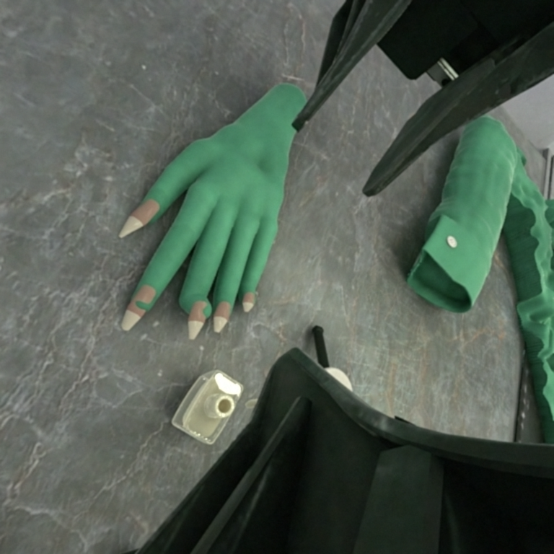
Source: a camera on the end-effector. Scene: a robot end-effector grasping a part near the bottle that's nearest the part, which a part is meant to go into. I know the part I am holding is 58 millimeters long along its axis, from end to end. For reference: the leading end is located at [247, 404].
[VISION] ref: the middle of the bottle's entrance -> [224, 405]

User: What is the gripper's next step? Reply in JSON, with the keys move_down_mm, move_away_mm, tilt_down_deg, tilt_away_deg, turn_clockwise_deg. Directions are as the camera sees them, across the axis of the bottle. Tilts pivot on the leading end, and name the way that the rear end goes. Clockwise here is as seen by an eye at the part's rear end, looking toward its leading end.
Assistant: {"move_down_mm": 0.6, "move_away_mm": 1.8, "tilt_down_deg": 3, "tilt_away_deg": -3, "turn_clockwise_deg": 0}

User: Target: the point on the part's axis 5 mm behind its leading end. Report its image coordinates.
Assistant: [253, 403]

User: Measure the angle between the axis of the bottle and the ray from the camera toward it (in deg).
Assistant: 22.3

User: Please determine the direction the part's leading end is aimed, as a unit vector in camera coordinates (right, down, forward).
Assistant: [-0.55, 0.34, 0.77]

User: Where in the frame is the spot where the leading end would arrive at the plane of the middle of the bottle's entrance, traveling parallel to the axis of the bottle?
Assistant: [221, 404]

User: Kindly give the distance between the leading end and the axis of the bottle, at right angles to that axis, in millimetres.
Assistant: 2
